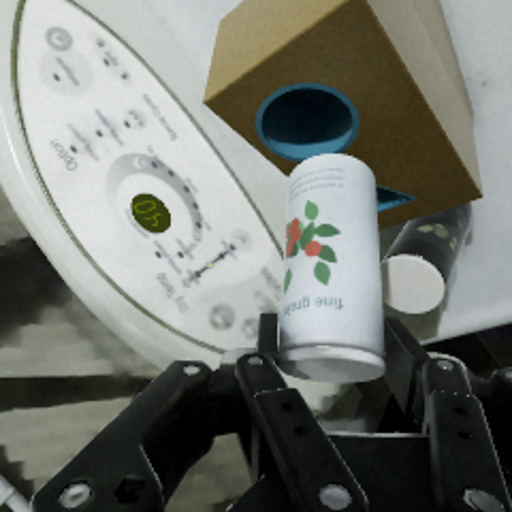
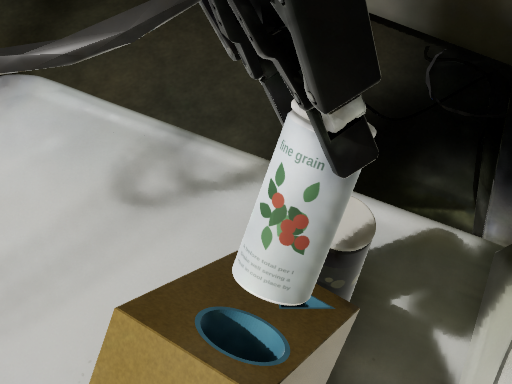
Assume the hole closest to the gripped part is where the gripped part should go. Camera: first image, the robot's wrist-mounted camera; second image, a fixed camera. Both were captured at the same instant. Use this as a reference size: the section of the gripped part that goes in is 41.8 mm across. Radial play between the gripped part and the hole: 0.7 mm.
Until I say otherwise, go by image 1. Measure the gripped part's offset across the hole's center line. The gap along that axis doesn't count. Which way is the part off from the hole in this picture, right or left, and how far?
Right, 12.7 mm
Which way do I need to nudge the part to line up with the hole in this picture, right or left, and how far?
Left, 12.7 mm
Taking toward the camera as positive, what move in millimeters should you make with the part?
13.6 mm
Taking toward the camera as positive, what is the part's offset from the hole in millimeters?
-13.6 mm
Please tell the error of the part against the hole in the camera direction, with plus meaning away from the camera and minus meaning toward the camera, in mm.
+13.6 mm
